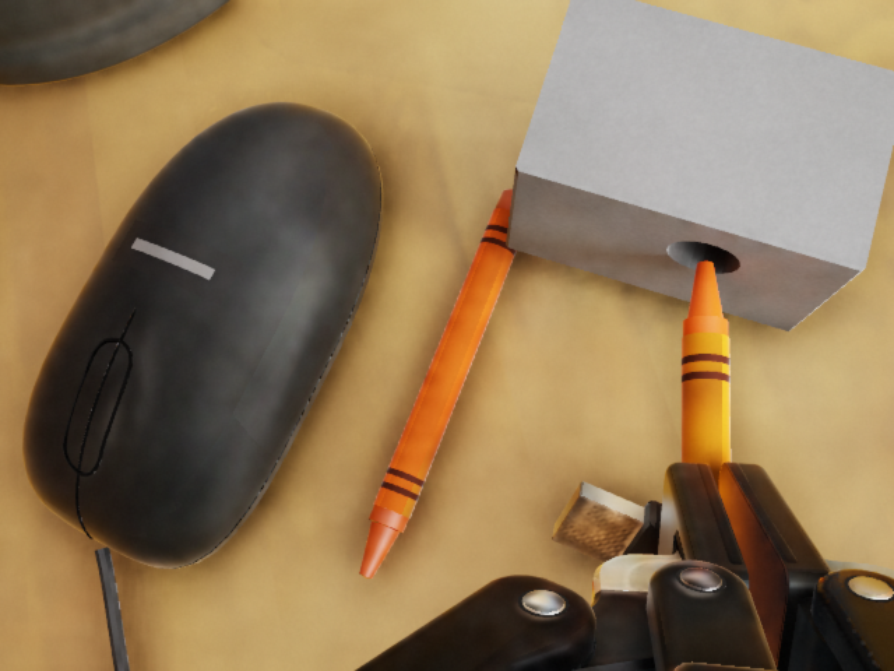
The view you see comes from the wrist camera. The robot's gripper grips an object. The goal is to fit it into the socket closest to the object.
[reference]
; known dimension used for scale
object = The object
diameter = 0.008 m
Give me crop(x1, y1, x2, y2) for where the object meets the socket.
crop(570, 170, 810, 410)
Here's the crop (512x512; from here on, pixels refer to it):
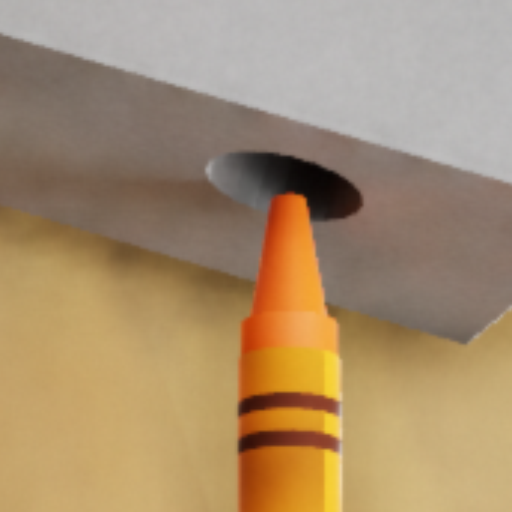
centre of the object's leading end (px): (288, 195)
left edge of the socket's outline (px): (206, 168)
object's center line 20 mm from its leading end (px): (289, 432)
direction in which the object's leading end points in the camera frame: [0.06, -0.96, 0.26]
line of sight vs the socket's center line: 67.4°
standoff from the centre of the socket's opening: 0.0 mm
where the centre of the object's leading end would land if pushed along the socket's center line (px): (288, 195)
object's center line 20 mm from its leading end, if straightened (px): (227, 421)
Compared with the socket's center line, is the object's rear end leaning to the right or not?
yes
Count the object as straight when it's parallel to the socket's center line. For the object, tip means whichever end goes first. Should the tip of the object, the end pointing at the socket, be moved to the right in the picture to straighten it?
Yes
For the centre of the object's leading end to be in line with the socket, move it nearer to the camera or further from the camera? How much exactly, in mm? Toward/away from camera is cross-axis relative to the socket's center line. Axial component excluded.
nearer, 1.5 mm
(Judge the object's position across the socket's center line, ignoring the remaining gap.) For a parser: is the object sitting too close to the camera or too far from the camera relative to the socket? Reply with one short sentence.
It is too far from the camera.
